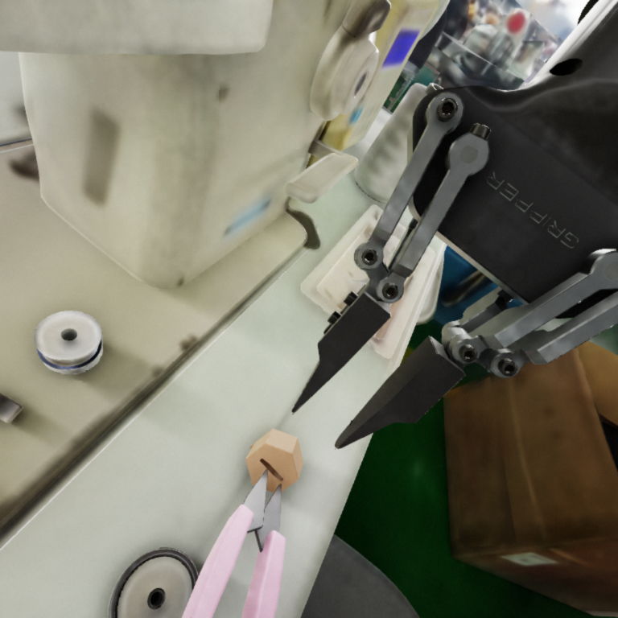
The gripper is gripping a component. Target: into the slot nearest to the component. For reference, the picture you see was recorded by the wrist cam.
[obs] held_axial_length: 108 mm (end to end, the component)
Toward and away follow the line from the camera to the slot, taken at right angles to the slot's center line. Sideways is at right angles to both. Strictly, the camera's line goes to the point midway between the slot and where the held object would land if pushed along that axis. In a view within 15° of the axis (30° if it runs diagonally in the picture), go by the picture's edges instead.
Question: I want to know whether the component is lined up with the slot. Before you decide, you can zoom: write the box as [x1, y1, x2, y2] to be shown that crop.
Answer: [170, 430, 340, 600]
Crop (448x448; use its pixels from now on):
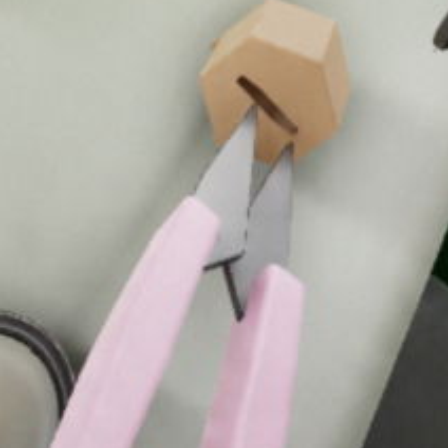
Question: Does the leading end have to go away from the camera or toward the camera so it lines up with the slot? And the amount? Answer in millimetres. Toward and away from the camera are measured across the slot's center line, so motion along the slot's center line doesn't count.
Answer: Toward, 0.7 mm
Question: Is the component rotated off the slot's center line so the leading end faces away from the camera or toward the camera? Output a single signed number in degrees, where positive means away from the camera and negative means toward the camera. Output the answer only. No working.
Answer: 6
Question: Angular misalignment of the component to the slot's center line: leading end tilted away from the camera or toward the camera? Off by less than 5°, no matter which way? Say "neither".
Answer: Away
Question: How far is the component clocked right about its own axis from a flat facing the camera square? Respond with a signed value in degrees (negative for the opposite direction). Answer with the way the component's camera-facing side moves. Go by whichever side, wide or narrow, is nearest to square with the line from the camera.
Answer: 30
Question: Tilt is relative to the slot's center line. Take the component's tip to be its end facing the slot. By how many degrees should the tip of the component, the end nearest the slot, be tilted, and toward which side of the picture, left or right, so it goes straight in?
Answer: 2° to the right
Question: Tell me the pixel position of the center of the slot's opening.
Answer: (267, 105)
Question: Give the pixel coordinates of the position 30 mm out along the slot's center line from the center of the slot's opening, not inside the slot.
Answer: (215, 229)
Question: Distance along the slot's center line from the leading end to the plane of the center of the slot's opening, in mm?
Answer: 3.2 mm
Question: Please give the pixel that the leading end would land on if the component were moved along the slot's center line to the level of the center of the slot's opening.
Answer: (277, 113)
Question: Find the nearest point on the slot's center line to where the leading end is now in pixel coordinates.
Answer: (262, 116)
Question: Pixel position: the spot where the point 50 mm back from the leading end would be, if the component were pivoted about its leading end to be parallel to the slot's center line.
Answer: (171, 380)
